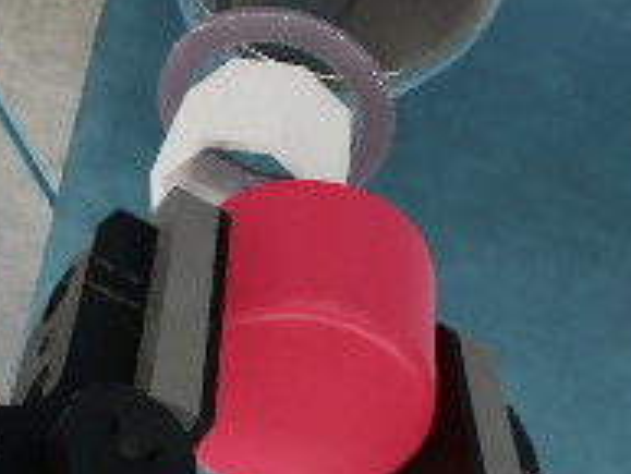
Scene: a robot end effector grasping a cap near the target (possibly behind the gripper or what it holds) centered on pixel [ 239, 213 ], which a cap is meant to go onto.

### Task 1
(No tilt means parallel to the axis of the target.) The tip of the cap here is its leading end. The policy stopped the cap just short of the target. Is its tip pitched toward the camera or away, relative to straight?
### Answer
Its tip is pitched away from the camera.
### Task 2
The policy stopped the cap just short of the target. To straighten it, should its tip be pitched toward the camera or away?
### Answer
Its tip should be pitched toward the camera.
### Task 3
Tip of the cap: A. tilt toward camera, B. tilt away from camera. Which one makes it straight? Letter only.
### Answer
A
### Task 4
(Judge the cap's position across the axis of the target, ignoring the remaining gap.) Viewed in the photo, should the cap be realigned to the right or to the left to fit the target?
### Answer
Left
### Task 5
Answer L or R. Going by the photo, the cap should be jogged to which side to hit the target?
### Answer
L
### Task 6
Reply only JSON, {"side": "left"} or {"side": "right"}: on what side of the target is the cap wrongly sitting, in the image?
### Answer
{"side": "right"}
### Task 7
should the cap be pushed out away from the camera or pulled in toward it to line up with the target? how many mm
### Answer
pushed out away from the camera, 4 mm
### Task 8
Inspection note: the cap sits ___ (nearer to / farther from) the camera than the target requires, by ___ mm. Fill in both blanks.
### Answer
Nearer to, 4 mm
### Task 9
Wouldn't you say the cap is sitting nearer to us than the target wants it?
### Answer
Yes
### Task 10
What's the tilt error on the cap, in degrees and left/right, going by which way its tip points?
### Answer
7° left
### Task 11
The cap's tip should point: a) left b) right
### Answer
b
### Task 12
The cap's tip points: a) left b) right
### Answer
a
